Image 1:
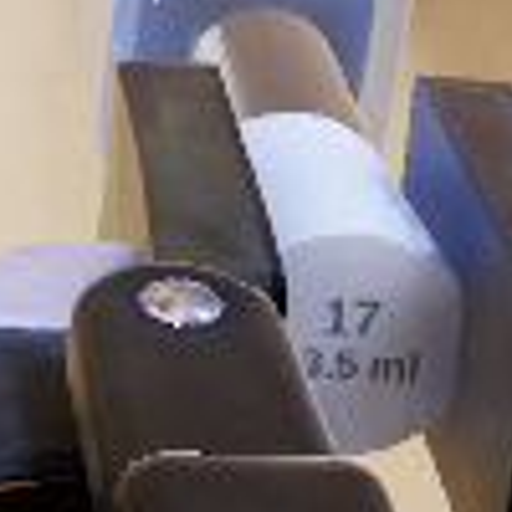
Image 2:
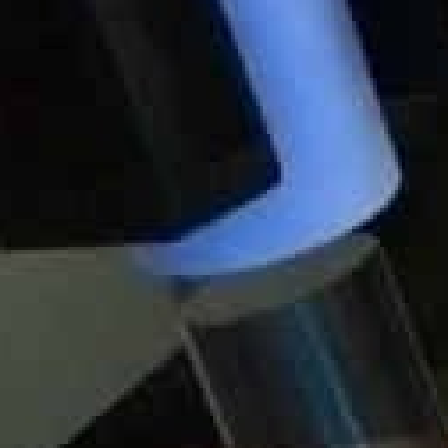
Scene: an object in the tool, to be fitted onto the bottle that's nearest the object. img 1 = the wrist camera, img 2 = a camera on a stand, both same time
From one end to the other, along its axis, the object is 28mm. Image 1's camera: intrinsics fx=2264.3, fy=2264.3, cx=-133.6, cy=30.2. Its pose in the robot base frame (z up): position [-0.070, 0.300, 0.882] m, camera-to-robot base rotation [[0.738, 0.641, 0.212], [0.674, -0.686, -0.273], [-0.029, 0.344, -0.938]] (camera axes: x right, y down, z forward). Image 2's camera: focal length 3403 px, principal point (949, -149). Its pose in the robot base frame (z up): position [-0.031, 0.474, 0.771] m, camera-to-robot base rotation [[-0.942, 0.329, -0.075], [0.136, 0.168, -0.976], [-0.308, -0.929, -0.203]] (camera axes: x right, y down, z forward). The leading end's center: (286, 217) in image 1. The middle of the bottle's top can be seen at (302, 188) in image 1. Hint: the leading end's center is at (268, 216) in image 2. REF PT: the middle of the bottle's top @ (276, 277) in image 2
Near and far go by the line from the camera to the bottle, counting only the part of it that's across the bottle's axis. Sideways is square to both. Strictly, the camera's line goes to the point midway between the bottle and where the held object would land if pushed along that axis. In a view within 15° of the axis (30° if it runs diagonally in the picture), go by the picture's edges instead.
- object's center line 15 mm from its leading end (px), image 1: (318, 282)
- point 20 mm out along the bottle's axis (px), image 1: (344, 303)
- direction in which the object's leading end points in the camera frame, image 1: [0.03, -0.23, 0.97]
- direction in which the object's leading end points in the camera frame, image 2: [0.22, 0.93, 0.28]
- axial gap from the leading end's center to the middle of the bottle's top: 3.4 mm
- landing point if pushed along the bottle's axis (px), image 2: (287, 265)
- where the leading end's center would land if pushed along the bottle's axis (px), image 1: (280, 199)
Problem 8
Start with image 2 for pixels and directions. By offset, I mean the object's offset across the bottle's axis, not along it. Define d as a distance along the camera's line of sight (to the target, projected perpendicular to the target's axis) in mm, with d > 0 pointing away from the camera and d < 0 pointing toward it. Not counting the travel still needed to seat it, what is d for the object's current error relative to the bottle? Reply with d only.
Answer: 1.7
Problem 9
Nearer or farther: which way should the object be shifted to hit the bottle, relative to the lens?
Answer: Nearer
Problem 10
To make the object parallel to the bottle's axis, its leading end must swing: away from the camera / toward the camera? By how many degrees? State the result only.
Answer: 6° toward
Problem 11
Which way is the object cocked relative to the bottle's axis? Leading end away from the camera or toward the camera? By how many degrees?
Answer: 6° away
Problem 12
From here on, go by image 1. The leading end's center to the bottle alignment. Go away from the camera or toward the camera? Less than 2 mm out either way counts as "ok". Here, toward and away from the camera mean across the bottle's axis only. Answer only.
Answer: ok
